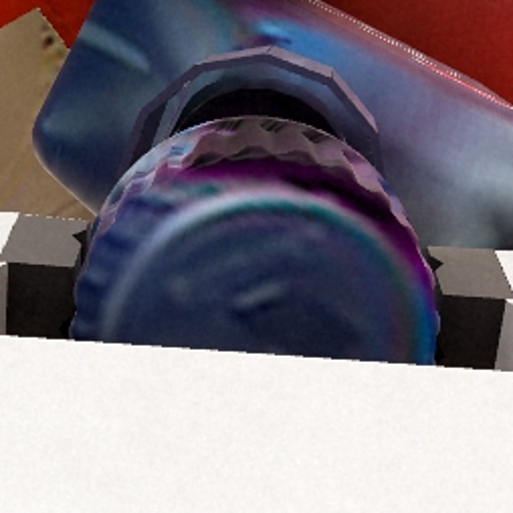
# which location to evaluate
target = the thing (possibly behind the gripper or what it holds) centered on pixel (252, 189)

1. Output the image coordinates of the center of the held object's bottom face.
[252, 283]
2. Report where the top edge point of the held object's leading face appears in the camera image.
[251, 116]
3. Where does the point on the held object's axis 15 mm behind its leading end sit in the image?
[254, 310]
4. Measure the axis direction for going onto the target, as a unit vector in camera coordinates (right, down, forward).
[0.03, -0.07, 1.00]
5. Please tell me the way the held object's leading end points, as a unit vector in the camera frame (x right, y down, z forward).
[-0.06, -0.06, 1.00]
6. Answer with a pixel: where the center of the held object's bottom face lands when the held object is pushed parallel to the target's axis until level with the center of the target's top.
[258, 261]
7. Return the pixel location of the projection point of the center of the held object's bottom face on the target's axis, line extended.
[246, 206]
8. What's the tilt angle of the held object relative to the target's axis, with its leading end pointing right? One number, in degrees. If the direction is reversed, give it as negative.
-5
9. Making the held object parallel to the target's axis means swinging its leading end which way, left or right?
Right
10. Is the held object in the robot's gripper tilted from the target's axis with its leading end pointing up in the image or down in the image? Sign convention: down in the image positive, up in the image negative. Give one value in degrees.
1
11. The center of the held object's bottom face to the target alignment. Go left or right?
Left
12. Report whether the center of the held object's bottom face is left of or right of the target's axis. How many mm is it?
0.9 mm right
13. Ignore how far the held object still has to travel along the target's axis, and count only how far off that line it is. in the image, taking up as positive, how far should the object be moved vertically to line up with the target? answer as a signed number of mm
+11.2 mm
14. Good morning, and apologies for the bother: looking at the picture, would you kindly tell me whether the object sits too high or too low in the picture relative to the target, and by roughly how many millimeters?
Too low, by 11.2 mm
